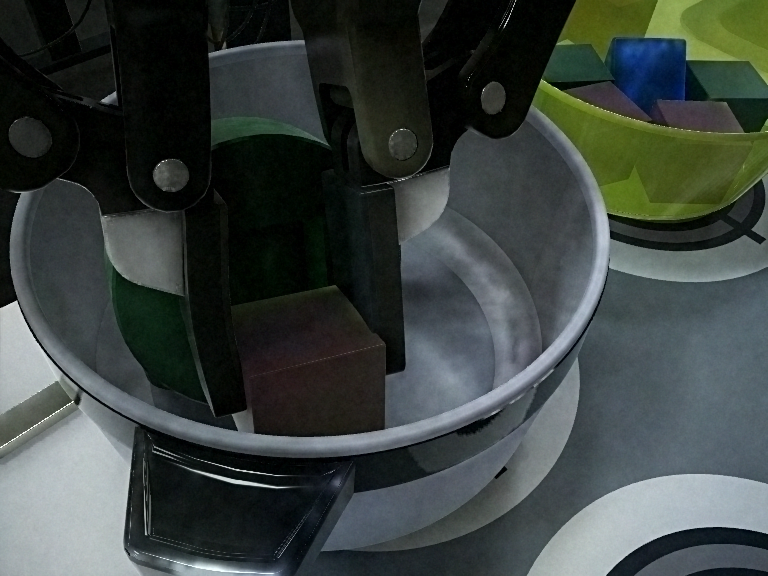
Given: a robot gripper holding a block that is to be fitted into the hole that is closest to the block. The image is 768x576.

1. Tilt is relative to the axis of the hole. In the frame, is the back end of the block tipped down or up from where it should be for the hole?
down

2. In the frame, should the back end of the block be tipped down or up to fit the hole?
up

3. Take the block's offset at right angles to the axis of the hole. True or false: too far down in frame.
True

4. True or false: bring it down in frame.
False

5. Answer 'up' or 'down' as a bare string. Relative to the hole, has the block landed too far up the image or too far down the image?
down
